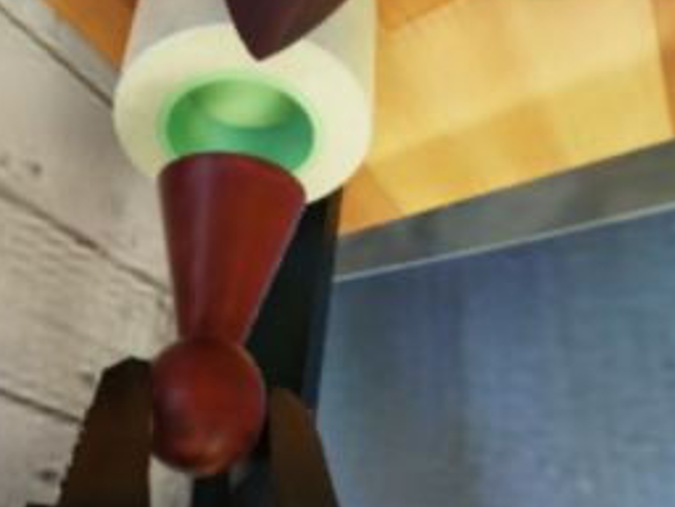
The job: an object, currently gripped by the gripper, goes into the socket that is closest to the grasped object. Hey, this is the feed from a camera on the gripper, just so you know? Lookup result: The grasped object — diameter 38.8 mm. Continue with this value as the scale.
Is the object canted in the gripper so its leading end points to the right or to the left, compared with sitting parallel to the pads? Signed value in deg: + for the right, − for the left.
-1
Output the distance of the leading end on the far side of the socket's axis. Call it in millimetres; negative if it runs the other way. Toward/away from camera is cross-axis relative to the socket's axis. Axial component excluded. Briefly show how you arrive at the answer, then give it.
Leading end at (231, 191), socket at (239, 138)
Gap along the axis ≈ 21.2 mm
Pushed straight in, it lands at (240, 127)
Its miss has a component of 11.1 px nearer to the camera
Scale that way ≈ 2.61 px/mm
Offset = 11.1 / 2.61 = 4.3 mm
So: -4.3
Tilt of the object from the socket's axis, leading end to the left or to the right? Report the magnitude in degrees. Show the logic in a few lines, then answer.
Leading end at (231, 191)
50 mm back along its center line: (203, 381)
If it were straight, that would be at (205, 372)
The difference has a component of 0.8 px to the left
At about 4.3 px/mm, that's 0.8 / 4.3 = 0.2 mm
Its rear end leans asin(0.2 / 50) = 0° that way
So: 0°
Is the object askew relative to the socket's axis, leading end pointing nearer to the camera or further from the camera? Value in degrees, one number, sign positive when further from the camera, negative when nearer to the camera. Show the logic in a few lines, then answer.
Leading end at (231, 191)
50 mm back along its center line: (203, 381)
If it were straight, that would be at (205, 372)
The difference has a component of 11.5 px further from the camera
At about 1.41 px/mm, that's 11.5 / 1.41 = 8.2 mm
Its rear end leans asin(8.2 / 50) = 9° that way, so its leading end points nearer to the camera
So: -9
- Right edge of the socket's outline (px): (313, 147)
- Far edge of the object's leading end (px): (226, 222)
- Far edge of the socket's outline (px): (232, 184)
